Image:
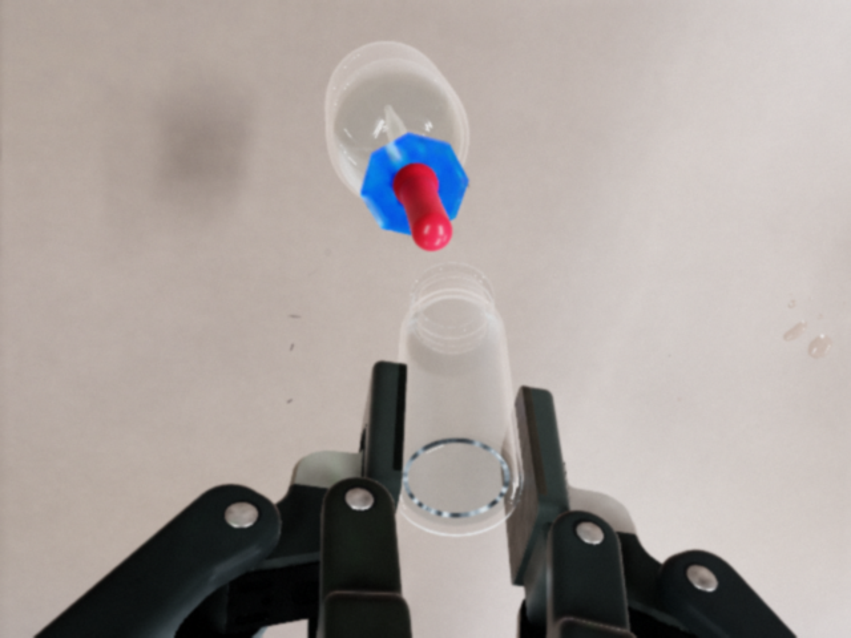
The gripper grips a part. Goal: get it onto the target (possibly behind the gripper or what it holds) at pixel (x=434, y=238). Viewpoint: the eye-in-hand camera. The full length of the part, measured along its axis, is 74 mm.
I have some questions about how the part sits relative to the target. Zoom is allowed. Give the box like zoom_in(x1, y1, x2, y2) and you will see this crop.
zoom_in(380, 210, 550, 380)
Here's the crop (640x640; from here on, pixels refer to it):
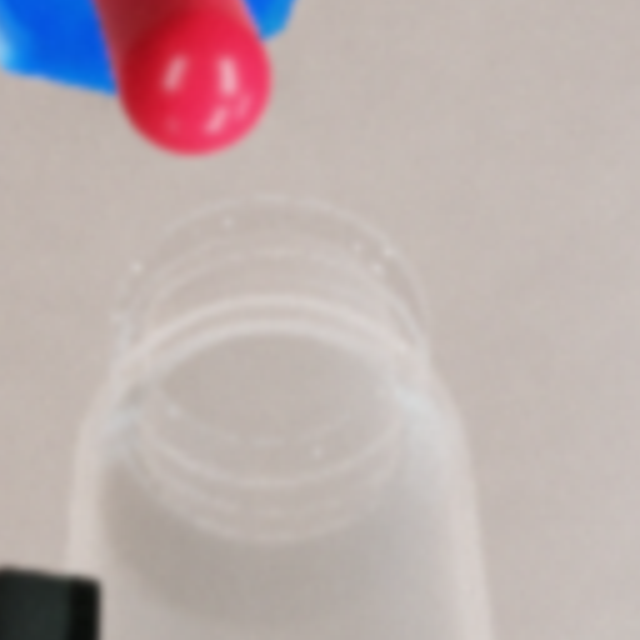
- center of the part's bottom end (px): (268, 331)
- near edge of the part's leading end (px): (222, 196)
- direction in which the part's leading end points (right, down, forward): [0.02, -0.54, 0.84]
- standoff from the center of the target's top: 28 mm
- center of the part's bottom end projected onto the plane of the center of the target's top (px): (209, 159)

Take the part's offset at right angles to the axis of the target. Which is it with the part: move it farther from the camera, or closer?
Move it closer to the camera, 5 mm.

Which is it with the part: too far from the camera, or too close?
Too far from the camera, 5 mm.

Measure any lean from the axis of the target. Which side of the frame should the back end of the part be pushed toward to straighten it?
Right

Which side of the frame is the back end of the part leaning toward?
Left
